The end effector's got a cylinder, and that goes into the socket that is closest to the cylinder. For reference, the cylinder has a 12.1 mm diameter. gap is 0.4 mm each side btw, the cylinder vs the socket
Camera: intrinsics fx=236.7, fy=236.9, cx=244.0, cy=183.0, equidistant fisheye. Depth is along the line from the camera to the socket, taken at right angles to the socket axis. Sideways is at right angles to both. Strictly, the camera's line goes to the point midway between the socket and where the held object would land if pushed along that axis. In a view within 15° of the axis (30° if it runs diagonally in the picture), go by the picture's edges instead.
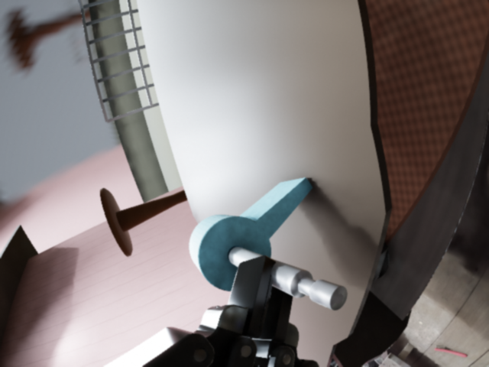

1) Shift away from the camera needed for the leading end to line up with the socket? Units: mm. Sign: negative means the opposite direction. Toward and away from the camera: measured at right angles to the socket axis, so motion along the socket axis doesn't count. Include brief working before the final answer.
Leading end at (237, 255), socket at (236, 255)
Gap along the axis ≈ 2.1 mm
Pushed straight in, it lands at (236, 255)
Its miss has a component of 0.5 px towards the camera
Scale that way ≈ 1.41 px/mm
Offset = 0.5 / 1.41 = 0.4 mm
=> +0.4
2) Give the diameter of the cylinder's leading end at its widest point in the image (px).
19
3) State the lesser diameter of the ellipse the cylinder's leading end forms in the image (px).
17
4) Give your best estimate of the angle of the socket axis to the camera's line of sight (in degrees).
22
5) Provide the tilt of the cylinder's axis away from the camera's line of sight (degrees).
27
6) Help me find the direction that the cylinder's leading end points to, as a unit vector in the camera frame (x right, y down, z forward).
[-0.43, 0.08, 0.90]
